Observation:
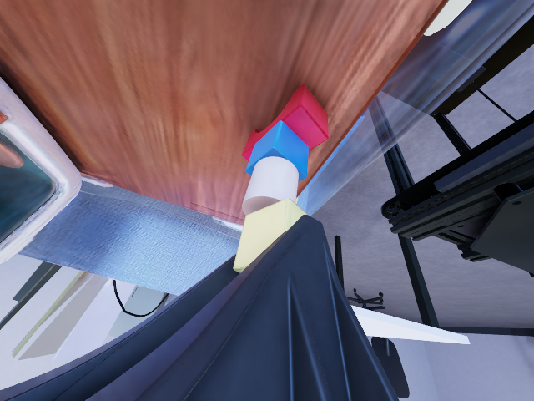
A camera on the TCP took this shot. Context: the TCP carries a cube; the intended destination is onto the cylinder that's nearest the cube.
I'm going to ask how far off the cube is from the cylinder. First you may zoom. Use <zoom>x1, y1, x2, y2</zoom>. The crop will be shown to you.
<zoom>210, 120, 380, 290</zoom>
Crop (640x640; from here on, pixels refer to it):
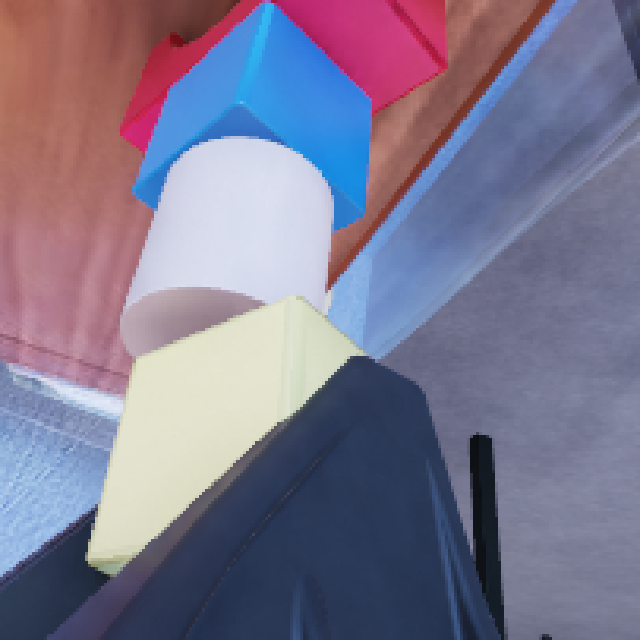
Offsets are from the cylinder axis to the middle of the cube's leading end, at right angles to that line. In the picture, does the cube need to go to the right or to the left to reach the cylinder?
It needs to go to the left.
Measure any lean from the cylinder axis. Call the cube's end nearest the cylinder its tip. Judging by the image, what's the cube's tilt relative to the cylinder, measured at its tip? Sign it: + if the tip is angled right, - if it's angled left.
-3°
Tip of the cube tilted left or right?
Left
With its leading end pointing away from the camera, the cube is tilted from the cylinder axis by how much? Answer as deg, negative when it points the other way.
0
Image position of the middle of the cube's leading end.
(279,381)
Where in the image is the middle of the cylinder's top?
(216,350)
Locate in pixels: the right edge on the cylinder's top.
(317,368)
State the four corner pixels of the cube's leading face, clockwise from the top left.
(129,357), (298,285), (431,405), (267,447)
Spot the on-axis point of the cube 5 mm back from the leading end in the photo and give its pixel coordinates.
(277,413)
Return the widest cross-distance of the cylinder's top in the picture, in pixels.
203 px
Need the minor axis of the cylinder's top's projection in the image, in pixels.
110 px
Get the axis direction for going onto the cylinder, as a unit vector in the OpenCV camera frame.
[0.18, -0.78, 0.59]
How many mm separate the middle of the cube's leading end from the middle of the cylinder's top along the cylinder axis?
3.4 mm
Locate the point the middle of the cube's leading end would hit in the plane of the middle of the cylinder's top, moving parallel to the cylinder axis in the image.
(282,360)
